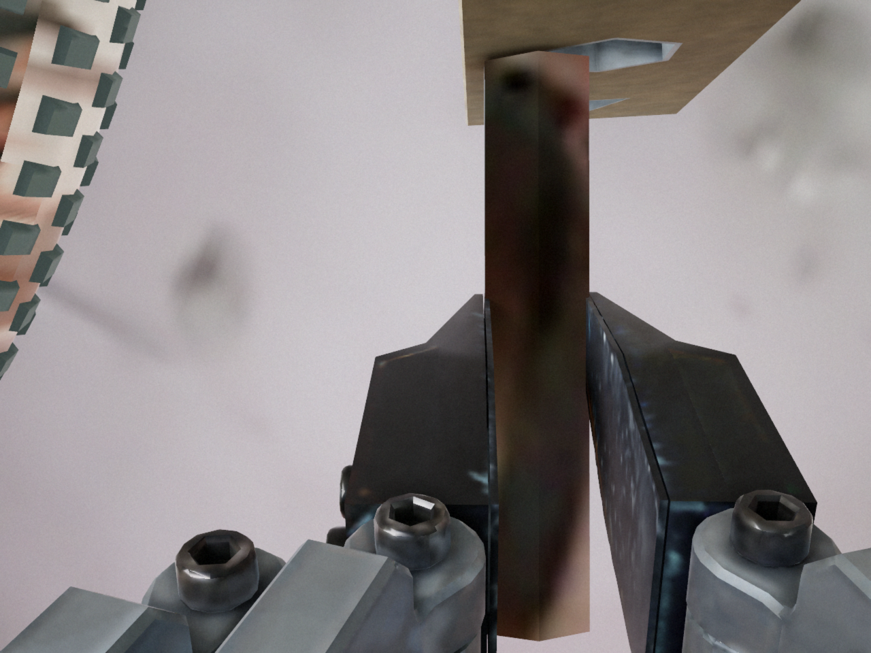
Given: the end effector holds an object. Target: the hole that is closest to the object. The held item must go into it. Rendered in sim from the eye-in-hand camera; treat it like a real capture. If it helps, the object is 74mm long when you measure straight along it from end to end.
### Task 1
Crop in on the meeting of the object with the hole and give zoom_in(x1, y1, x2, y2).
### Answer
zoom_in(350, 0, 800, 450)
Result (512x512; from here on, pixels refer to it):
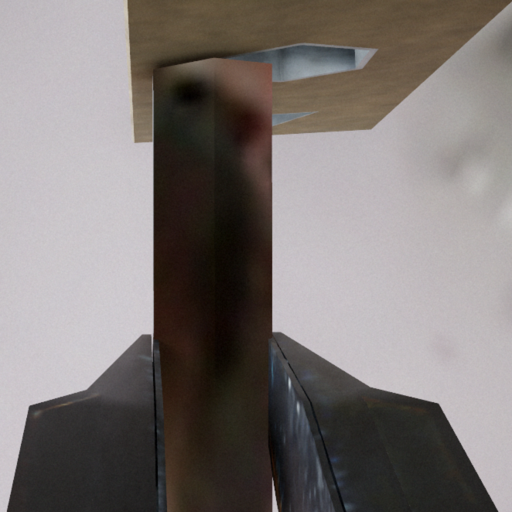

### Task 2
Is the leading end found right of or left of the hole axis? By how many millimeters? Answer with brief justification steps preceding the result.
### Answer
Leading end at [210, 74], hole at [291, 63]
Gap along the axis ≈ 0.8 mm
Pushed straight in, it lands at [210, 68]
Its miss has a component of 81.4 px left
Scale that way ≈ 8.69 px/mm
Offset = 81.4 / 8.69 = 9.4 mm
=> left, 9.4 mm

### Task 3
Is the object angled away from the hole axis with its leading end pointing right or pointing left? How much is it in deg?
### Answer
0 deg

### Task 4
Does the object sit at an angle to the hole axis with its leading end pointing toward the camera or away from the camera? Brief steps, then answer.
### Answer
If it were straight, the object would be seen about 77° from end-on
It's seen about 75° from end-on
Its back end leans 77 - 75 = 2° toward the camera, so its leading end points away from the camera
=> away

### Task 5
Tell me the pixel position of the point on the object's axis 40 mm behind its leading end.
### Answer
[222, 418]

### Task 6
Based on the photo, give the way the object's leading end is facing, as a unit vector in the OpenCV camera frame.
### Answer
[-0.04, -1.00, 0.01]

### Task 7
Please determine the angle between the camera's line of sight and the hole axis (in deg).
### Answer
77 deg

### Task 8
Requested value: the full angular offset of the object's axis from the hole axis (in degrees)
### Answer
2 deg
